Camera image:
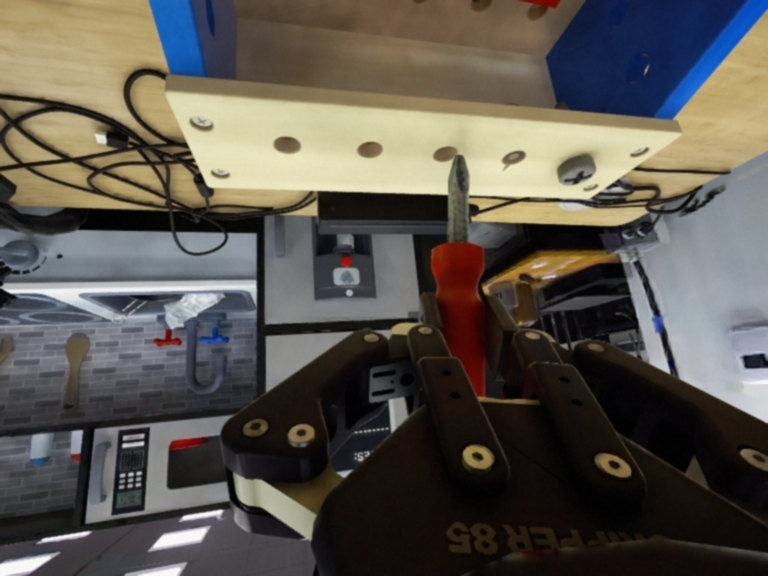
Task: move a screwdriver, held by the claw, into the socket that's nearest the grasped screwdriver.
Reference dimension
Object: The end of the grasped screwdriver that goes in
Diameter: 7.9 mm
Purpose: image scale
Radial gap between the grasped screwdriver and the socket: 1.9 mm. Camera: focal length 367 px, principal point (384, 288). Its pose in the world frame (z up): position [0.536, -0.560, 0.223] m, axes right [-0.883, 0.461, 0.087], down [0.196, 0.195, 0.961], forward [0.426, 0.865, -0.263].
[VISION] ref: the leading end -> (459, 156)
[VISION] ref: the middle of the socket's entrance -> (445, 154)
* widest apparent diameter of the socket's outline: 24 px
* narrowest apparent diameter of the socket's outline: 13 px
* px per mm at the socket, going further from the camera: 1.1
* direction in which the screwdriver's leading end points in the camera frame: [0.07, -0.97, 0.25]
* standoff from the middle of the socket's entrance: 4 mm
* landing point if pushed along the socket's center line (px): (458, 149)
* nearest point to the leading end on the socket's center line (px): (446, 161)
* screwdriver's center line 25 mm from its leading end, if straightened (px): (466, 200)

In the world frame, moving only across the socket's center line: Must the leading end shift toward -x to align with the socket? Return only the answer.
no

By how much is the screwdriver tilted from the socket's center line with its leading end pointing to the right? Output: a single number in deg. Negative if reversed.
9

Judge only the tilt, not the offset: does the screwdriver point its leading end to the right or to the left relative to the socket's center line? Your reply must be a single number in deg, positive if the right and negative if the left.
9

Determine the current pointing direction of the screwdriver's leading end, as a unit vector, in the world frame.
[-0.14, 0.06, -0.99]

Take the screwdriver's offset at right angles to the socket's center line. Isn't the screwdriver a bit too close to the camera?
Yes

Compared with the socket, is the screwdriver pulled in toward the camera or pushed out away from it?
Pulled in

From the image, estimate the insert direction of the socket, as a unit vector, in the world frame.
[0.00, 0.00, -1.00]

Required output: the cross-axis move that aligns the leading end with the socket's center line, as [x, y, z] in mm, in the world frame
[6.9, 0.1, 0.0]
